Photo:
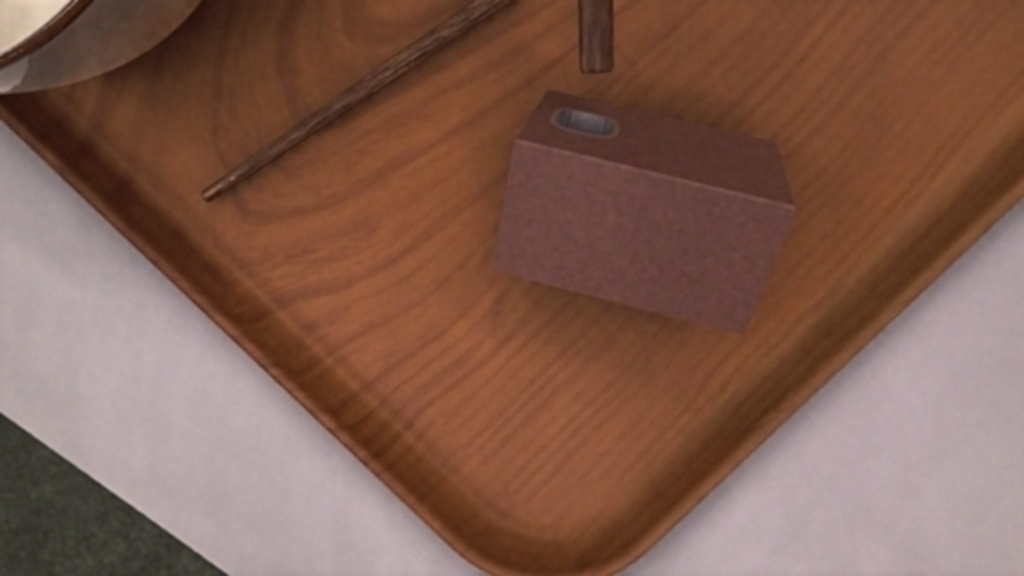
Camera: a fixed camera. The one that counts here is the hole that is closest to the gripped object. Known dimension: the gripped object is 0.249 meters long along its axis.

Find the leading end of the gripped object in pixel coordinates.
[596, 73]

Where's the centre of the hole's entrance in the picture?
[585, 122]

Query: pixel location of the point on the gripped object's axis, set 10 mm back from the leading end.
[596, 14]

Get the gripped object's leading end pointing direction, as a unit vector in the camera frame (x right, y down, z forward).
[0.05, 0.96, 0.27]

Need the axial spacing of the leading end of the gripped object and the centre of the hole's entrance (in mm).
11.0

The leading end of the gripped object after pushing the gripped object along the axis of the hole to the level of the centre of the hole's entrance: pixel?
[583, 130]

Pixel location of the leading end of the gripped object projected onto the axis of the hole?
[598, 66]

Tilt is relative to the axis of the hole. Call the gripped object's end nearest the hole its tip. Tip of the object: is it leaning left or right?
Right.

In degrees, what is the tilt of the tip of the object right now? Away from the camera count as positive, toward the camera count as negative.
-16°

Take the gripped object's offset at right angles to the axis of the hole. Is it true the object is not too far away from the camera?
Yes
